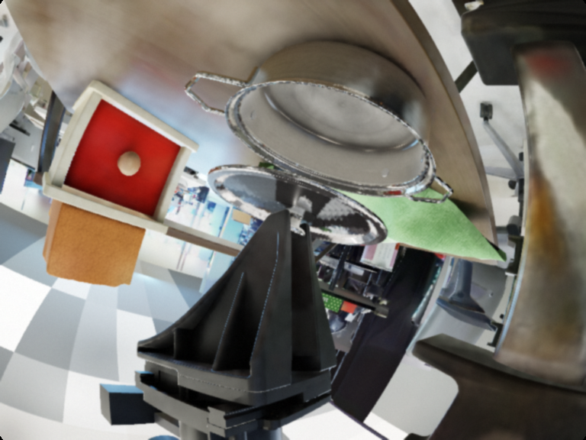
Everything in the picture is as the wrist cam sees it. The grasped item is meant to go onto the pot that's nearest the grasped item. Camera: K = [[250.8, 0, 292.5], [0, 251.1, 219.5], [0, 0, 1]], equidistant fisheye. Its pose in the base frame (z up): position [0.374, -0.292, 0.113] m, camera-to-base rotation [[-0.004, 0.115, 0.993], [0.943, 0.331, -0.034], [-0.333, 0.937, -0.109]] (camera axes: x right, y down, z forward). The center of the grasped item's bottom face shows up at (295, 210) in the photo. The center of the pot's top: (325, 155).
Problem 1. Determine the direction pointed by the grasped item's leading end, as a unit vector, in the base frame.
[0.11, -0.02, -0.99]

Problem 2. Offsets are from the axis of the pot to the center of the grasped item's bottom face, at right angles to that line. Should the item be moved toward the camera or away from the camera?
toward the camera

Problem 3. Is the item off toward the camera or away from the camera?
away from the camera

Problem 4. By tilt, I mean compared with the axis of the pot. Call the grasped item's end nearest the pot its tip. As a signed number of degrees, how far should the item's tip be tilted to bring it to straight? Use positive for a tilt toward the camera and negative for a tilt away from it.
+6.4°

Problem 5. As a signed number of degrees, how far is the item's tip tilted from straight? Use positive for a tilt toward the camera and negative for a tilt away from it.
-6.4°

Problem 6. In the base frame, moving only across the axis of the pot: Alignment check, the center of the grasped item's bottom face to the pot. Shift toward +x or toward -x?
-x

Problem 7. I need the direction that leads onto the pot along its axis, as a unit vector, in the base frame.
[0.00, 0.00, -1.00]

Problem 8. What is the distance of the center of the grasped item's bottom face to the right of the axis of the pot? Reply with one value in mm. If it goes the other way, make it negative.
-5

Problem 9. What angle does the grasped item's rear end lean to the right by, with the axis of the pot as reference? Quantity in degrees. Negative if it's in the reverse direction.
1.0

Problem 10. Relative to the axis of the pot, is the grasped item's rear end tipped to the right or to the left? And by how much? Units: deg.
1.0° right
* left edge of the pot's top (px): (226, 124)
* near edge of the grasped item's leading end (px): (304, 174)
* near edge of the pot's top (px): (351, 93)
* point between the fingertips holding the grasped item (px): (289, 220)
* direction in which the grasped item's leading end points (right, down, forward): [0.31, -0.92, 0.22]
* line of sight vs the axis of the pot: 67.3°
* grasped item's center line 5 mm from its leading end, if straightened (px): (292, 219)
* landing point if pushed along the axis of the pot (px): (310, 167)
